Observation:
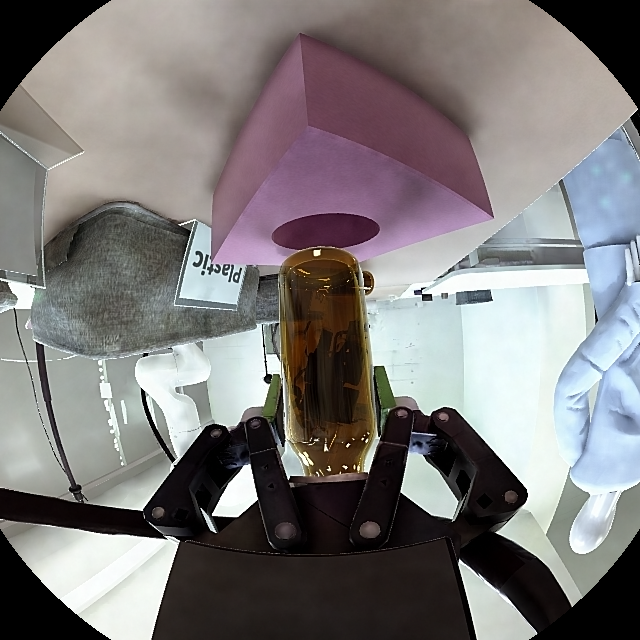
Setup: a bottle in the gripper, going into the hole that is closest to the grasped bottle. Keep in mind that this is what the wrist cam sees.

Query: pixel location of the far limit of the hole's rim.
(326, 250)
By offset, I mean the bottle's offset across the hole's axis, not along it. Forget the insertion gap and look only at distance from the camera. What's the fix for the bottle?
Move it toward the camera.
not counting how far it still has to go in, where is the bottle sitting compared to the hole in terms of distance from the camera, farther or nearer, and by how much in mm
farther, 31 mm
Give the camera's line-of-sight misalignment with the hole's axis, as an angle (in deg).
71 degrees
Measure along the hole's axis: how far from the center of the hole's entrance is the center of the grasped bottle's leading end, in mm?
9 mm
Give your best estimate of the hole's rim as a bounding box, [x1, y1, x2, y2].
[271, 213, 379, 250]
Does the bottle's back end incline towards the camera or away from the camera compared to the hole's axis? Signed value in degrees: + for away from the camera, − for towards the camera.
-15
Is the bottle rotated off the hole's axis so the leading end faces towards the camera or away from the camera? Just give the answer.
away
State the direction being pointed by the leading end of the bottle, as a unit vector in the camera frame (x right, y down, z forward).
[-0.07, -0.96, 0.28]
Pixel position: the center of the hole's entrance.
(325, 235)
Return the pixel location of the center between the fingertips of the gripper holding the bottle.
(329, 381)
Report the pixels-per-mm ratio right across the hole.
1.8
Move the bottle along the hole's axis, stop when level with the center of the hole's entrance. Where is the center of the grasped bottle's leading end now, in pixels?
(318, 251)
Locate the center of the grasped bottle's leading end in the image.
(319, 264)
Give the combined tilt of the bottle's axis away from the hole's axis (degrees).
15 degrees
